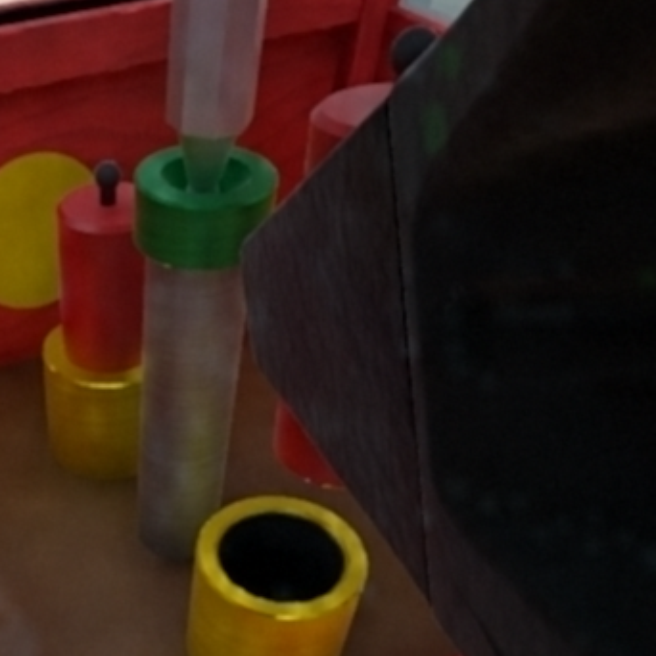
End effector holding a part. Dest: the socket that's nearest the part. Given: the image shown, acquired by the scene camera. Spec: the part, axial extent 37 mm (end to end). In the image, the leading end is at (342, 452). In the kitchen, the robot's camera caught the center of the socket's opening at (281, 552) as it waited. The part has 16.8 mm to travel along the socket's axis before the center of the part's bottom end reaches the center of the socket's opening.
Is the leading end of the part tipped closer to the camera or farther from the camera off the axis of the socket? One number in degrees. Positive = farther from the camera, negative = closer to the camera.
-5
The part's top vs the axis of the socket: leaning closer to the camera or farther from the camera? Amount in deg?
5° farther
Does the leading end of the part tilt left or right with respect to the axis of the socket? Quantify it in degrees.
4° right
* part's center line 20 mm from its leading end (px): (377, 260)
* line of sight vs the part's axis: 56°
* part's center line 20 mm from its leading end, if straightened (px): (390, 270)
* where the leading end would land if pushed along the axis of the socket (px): (312, 562)
